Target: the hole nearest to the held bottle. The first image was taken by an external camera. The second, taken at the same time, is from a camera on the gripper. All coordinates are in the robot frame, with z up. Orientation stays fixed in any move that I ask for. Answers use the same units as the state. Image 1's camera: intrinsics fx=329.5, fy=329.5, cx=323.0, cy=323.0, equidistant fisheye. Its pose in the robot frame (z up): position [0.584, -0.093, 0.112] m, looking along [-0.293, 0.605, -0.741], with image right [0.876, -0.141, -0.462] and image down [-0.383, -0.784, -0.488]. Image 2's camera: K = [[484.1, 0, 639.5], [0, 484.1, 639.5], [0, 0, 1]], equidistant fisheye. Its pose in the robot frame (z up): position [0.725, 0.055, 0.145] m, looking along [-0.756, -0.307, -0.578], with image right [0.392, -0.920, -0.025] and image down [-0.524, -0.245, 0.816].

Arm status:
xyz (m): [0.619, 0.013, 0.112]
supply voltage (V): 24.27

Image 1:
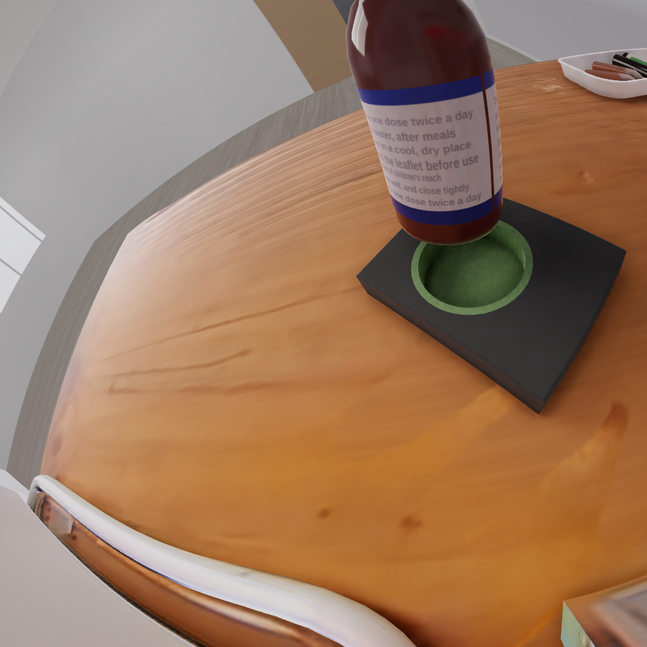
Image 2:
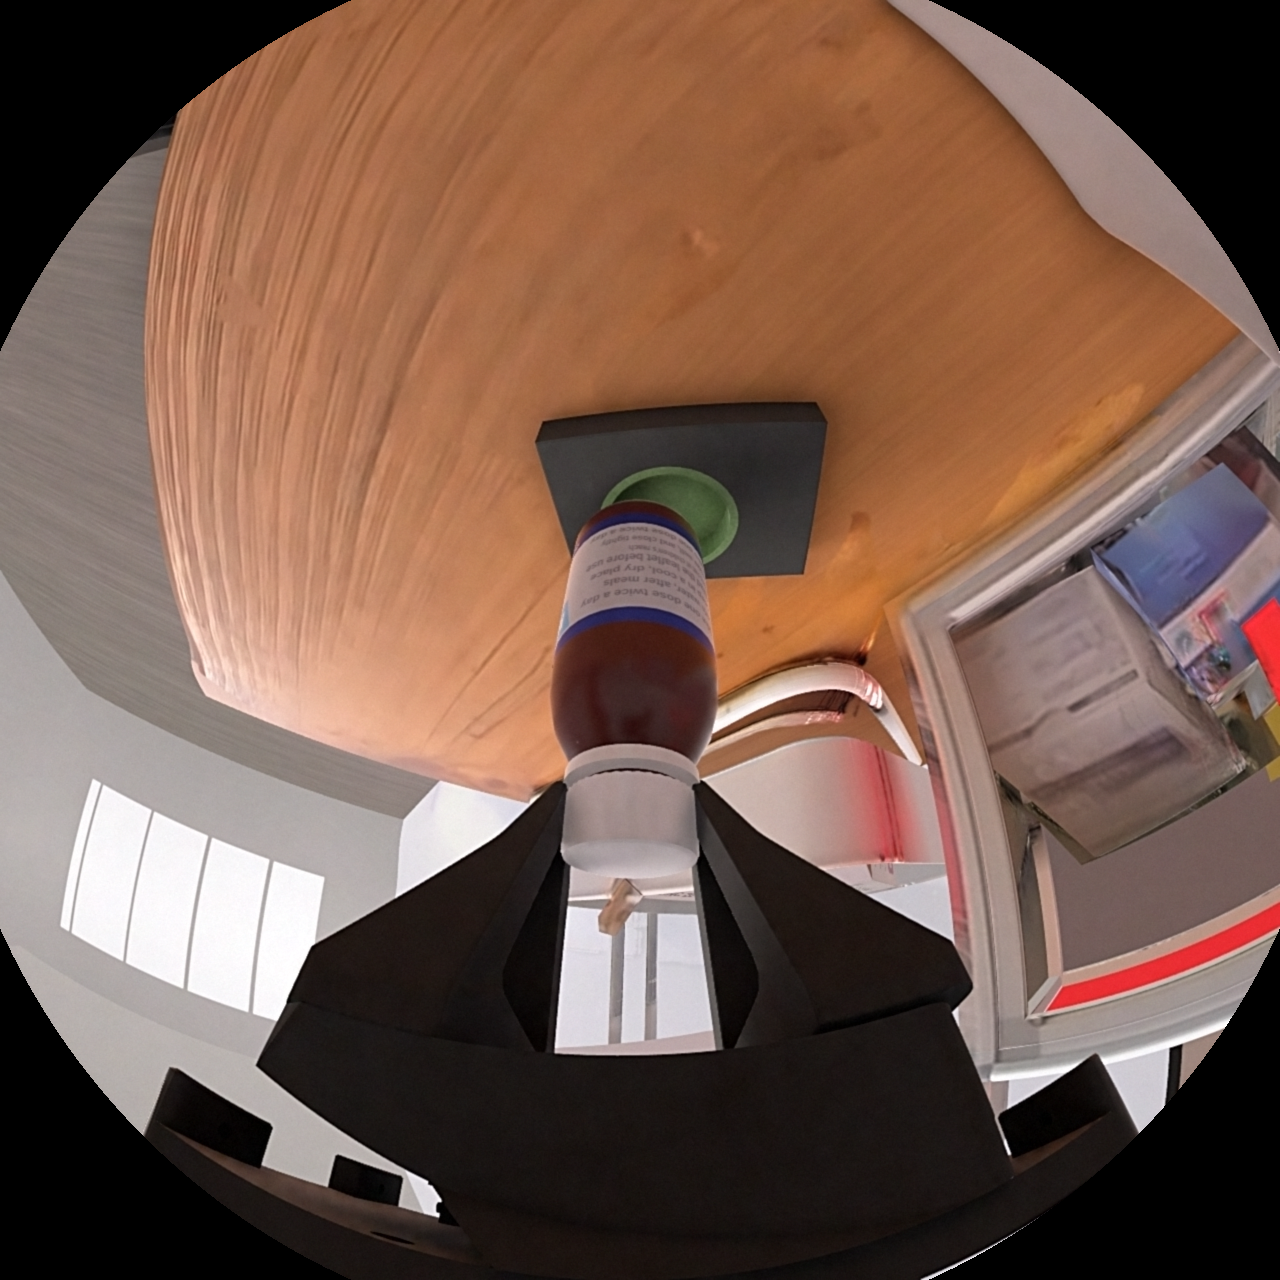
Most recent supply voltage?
24.27 V
